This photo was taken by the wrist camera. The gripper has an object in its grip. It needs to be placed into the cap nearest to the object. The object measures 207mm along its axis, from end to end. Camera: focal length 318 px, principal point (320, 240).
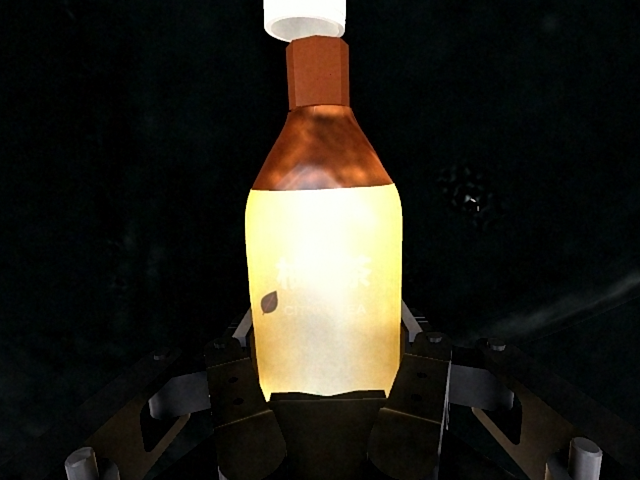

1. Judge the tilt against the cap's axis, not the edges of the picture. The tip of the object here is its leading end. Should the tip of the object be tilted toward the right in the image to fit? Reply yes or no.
yes

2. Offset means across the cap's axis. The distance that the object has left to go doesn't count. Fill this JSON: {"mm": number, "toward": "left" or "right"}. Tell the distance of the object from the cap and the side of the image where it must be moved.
{"mm": 4.6, "toward": "left"}

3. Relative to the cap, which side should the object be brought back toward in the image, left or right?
Left

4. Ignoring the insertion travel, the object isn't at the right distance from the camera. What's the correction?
Bring it closer to the camera.

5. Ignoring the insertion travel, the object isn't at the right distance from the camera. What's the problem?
It's too far from the camera.

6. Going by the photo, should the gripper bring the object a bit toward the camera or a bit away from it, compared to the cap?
A bit toward the camera, 1.8 mm.
